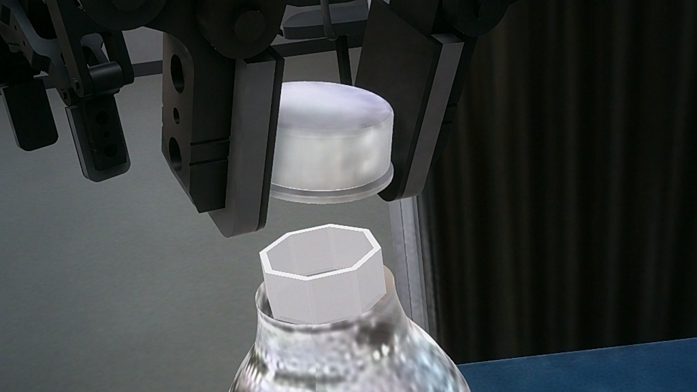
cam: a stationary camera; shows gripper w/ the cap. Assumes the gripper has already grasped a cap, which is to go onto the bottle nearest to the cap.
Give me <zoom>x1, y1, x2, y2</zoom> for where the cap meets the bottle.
<zoom>170, 50, 440, 320</zoom>
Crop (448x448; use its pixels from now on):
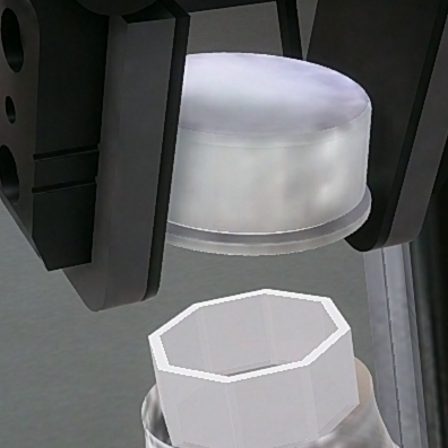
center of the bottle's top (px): (247, 331)
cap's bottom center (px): (240, 198)
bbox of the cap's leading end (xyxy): [108, 150, 370, 256]
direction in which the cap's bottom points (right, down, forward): [-0.06, 0.90, 0.43]
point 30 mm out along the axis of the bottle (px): (211, 101)
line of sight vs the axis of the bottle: 64 deg
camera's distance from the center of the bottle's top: 15.8 cm
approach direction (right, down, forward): [0.13, 0.92, 0.37]
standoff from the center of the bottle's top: 17 mm
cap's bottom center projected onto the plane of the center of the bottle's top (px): (260, 327)

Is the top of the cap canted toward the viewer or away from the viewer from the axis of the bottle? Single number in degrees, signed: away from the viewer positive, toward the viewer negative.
-5

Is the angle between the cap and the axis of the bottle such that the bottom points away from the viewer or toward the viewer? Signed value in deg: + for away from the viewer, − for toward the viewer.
5

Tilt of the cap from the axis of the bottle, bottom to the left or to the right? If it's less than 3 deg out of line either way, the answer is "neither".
left
